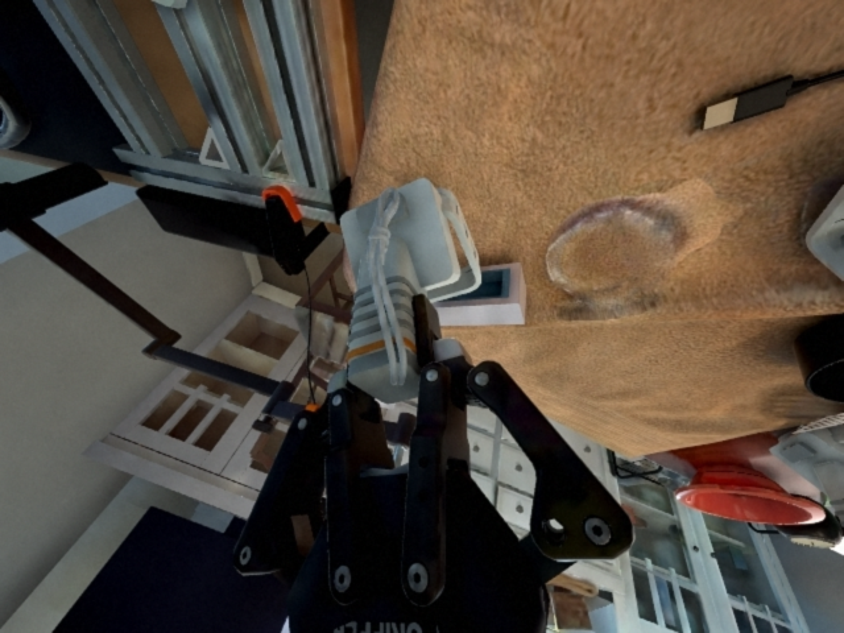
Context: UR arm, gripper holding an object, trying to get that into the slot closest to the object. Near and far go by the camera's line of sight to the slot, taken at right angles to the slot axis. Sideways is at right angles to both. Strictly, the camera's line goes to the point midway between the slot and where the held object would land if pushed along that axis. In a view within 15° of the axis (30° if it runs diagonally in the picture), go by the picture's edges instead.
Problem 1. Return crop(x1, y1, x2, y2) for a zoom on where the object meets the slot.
crop(300, 120, 540, 360)
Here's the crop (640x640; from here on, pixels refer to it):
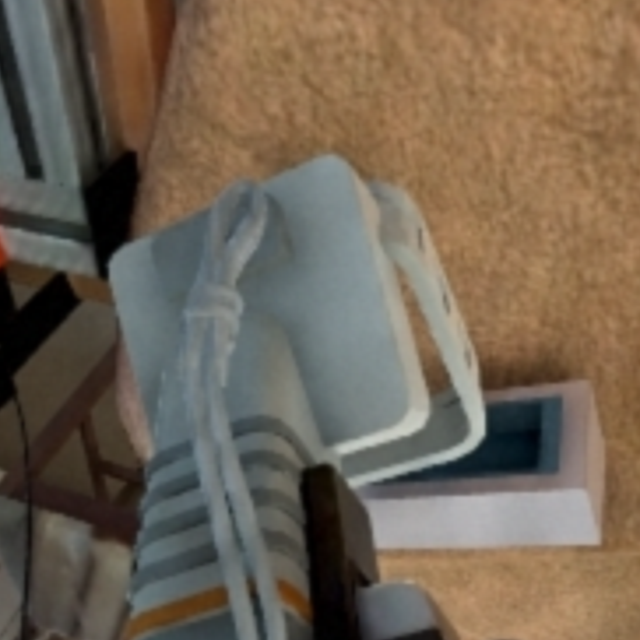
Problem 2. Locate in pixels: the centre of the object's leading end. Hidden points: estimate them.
(373, 452)
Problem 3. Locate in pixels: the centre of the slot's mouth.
(427, 444)
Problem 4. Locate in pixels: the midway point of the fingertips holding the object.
(251, 516)
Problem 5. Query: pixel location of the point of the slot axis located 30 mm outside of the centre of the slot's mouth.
(399, 391)
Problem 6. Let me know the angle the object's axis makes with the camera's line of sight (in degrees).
47 degrees
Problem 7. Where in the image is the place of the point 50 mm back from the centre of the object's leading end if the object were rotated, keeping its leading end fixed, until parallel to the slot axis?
(304, 347)
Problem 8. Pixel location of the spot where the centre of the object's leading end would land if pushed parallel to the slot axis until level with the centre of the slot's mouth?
(400, 494)
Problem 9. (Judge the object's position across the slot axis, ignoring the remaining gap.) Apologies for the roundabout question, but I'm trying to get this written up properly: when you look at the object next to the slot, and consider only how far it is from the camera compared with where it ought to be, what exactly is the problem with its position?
It's too close to the camera
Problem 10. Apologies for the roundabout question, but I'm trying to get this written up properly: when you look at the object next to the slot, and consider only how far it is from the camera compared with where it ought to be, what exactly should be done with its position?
Move it farther from the camera
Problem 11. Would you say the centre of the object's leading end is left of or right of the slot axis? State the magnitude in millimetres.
left, 16.6 mm
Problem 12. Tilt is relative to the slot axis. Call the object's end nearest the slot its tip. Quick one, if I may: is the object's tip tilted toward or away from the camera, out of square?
Toward
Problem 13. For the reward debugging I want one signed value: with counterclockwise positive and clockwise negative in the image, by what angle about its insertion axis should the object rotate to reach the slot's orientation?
-13°
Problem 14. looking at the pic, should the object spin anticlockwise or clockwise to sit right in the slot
clockwise
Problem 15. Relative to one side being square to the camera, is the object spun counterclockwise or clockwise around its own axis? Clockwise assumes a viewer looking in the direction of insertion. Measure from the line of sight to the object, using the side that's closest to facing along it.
clockwise
